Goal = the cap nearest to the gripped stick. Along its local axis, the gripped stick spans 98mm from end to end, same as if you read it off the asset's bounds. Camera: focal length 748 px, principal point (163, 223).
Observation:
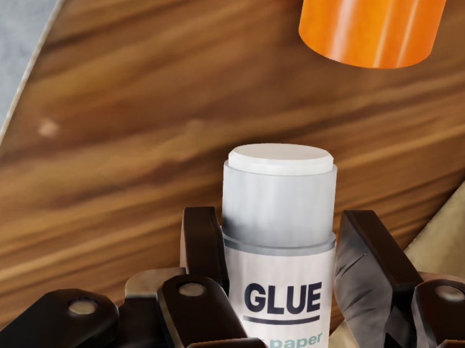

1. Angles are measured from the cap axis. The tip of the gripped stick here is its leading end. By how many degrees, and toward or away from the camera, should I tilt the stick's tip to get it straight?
22 degrees, toward the camera.

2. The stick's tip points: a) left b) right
a

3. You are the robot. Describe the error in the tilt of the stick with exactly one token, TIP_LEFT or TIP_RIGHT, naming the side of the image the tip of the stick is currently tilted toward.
TIP_LEFT

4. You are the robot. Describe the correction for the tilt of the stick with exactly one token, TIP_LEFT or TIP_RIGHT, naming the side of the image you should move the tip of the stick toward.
TIP_RIGHT

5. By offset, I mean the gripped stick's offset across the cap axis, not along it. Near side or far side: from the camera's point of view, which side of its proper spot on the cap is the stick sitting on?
Near side

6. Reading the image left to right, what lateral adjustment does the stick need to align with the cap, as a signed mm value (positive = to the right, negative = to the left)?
+13 mm
